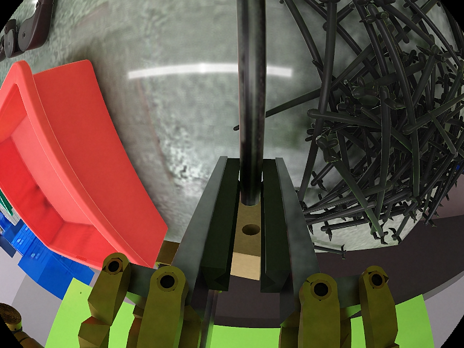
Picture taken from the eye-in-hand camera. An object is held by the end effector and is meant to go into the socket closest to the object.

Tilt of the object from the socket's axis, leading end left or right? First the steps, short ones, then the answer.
Leading end at [249, 202]
50 mm back along its center line: [252, 128]
If it were straight, that would be at [245, 128]
The difference has a component of 7.0 px right
At about 2.02 px/mm, that's 7.0 / 2.02 = 3.5 mm
Its back end leans asin(3.5 / 50) = 4° that way, so its leading end points left
Final answer: left

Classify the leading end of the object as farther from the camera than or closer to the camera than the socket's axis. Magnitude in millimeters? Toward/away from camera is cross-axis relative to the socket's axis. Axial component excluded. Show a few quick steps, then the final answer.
Leading end at [249, 202], socket at [251, 229]
Gap along the axis ≈ 34.2 mm
Pushed straight in, it lands at [251, 233]
Its miss has a component of 3.7 px closer to the camera
Scale that way ≈ 1.01 px/mm
Offset = 3.7 / 1.01 = 3.7 mm
Final answer: 3.7 mm closer
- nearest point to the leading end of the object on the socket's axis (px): [249, 198]
